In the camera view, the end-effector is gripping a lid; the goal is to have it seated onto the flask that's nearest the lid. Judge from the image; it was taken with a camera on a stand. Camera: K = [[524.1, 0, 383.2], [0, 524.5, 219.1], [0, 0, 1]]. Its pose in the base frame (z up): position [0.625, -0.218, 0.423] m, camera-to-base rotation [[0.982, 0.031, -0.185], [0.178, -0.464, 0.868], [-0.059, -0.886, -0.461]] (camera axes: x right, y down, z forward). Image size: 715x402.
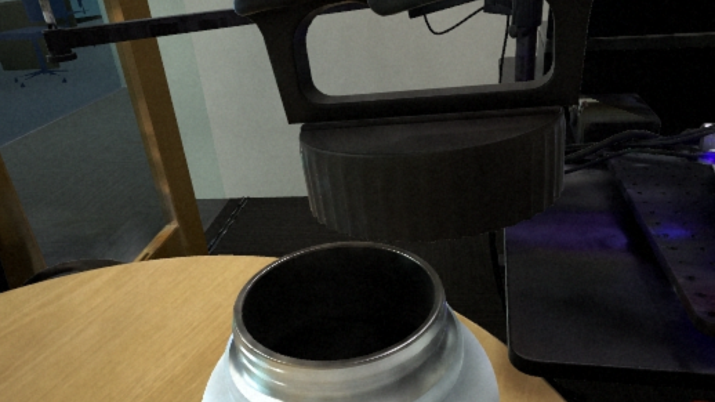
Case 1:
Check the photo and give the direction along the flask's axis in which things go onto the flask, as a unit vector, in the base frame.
[0.00, 0.00, -1.00]
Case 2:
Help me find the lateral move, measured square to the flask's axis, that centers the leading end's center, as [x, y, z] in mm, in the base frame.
[-24.5, -18.1, 0.0]
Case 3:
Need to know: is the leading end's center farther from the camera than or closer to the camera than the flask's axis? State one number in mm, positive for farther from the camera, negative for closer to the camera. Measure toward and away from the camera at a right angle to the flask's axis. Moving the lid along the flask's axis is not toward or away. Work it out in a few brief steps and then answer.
Leading end at [433, 188], flask at [339, 292]
Gap along the axis ≈ 23.8 mm
Pushed straight on, it lands at [434, 261]
Its miss has a component of 24.7 px farther from the camera
Scale that way ≈ 1.94 px/mm
Offset = 24.7 / 1.94 = 12.7 mm
So: +12.7
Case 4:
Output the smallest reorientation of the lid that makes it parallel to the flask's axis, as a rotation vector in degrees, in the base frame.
[3, 4, 0]
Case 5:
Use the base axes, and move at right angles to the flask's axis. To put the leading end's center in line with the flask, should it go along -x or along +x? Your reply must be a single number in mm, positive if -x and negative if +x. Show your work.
Move right ≈ -27.7 mm, along [0.98, 0.20, 0.00]
Move farther from the camera ≈ -12.7 mm, along [-0.20, 0.98, 0.00]
x: -27.7 × 0.98 + -12.7 × -0.2 = -24.6 mm
So: +24.6
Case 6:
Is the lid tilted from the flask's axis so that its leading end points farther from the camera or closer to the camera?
Closer
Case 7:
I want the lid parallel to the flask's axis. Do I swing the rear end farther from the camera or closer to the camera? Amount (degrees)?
4° closer
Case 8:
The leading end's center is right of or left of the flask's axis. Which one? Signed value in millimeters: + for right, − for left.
+27.7
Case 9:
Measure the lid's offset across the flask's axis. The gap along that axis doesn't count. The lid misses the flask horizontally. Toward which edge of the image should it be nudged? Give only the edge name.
left
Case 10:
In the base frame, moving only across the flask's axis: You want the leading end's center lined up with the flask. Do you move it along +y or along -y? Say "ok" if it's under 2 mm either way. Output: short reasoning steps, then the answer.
Move right ≈ -27.7 mm, along [0.98, 0.20, 0.00]
Move farther from the camera ≈ -12.7 mm, along [-0.20, 0.98, 0.00]
y: -27.7 × 0.2 + -12.7 × 0.98 = -18.0 mm
So: -y
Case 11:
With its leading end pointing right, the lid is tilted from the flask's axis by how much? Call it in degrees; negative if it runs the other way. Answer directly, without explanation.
+4
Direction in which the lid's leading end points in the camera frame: [0.12, 0.91, 0.39]
